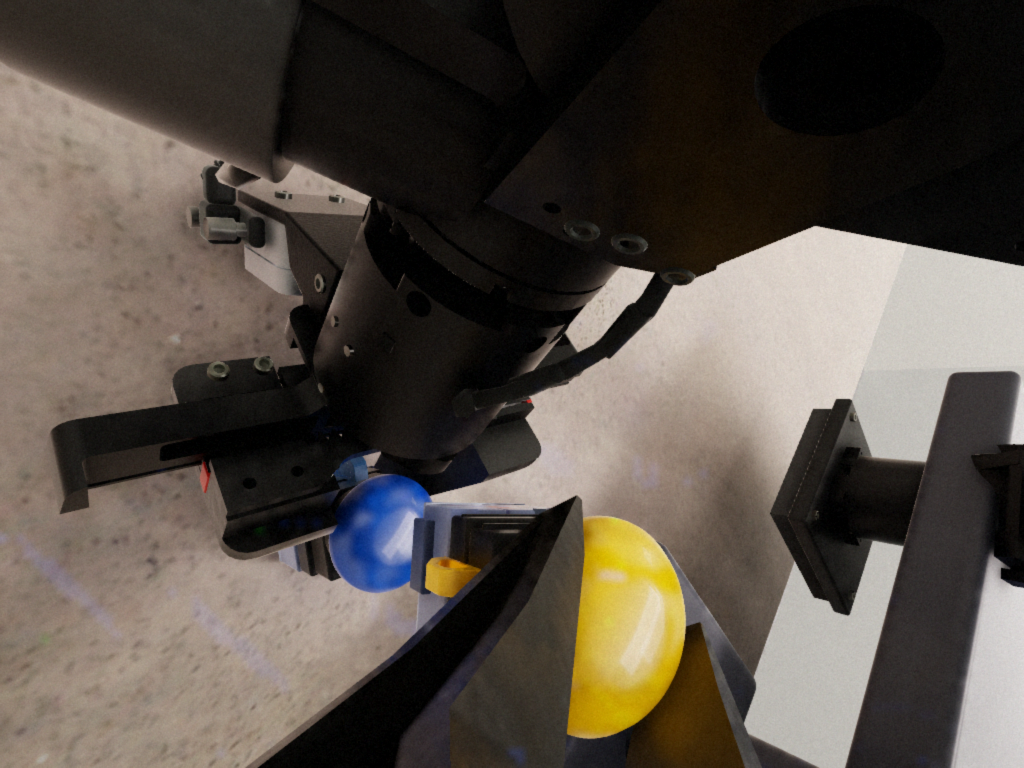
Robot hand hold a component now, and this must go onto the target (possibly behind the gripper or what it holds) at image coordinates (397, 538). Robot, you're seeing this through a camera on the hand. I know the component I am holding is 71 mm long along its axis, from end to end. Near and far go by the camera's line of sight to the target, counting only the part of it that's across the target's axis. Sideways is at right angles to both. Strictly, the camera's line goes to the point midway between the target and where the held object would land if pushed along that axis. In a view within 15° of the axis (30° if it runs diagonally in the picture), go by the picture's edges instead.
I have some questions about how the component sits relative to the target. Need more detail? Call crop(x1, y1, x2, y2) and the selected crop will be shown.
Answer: crop(200, 208, 760, 768)
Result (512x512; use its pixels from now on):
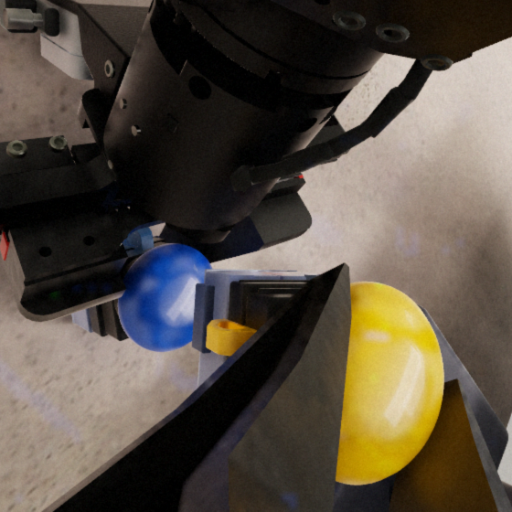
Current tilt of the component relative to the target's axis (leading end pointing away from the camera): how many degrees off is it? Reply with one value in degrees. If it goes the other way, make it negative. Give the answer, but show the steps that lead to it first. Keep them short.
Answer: If it were straight, the component would be seen about 39° from end-on
It's seen about 27° from end-on
Its tail end leans 39 - 27 = 12° toward the camera, so its leading end points away from the camera
Answer: 12
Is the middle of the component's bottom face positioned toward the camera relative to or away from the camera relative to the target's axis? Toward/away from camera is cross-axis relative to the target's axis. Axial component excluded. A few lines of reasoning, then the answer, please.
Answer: Leading end at [245, 330], target at [180, 301]
Gap along the axis ≈ 36.4 mm
Pushed straight on, it lands at [188, 307]
Its miss has a component of 9.0 px away from the camera
Scale that way ≈ 2.27 px/mm
Offset = 9.0 / 2.27 = 4.0 mm
Answer: Away
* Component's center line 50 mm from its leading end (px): [333, 364]
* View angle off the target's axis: 32°
